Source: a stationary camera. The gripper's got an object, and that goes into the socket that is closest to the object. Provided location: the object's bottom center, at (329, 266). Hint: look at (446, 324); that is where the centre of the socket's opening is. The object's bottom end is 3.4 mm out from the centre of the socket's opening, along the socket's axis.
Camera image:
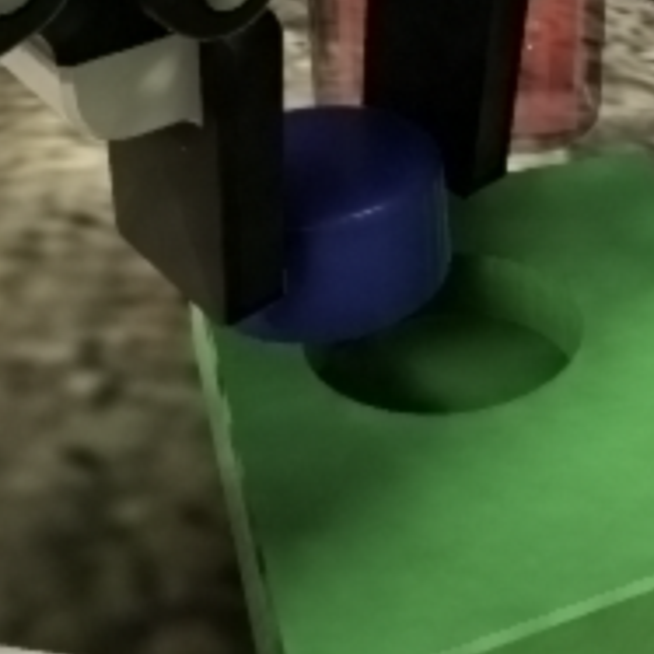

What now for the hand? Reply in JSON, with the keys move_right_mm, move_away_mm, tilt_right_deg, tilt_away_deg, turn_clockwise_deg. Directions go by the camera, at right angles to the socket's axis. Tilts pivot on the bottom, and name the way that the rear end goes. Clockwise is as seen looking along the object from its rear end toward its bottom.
{"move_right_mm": 14.5, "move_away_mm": -10.3, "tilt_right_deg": 2, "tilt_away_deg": 4, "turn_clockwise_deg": 0}

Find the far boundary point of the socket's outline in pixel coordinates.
(439, 253)

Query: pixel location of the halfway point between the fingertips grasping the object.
(325, 207)

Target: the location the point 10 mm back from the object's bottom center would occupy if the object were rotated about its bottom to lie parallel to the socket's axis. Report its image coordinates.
(326, 199)

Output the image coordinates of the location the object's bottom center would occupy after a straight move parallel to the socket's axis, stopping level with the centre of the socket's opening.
(330, 288)
